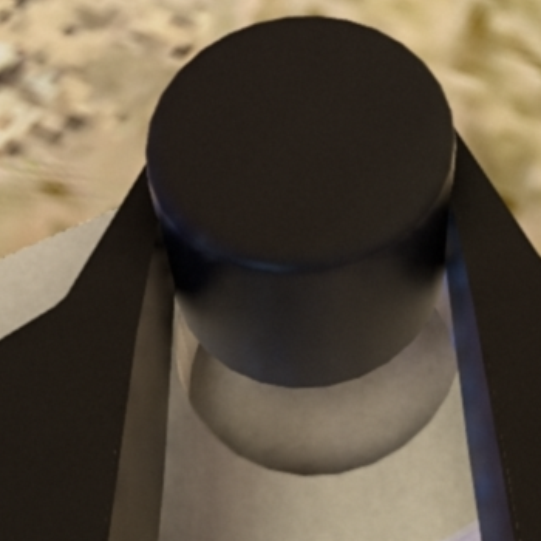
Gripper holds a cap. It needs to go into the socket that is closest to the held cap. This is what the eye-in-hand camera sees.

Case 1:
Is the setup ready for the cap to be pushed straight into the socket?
Yes. It's lined up and straight, so guide it straight in.

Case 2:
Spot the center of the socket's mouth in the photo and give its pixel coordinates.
(320, 323)

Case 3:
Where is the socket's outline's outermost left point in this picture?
(174, 341)

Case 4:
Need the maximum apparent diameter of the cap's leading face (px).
273

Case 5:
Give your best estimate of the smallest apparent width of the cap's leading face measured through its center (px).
244

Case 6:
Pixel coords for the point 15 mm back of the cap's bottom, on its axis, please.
(304, 177)

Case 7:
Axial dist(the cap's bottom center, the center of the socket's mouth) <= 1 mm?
no

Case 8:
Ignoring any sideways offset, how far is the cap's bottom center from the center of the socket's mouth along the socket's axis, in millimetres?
17.0 mm

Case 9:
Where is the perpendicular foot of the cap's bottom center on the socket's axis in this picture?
(314, 252)

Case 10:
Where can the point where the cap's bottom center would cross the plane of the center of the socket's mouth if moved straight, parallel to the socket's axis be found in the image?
(316, 324)

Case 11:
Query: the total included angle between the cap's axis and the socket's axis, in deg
1
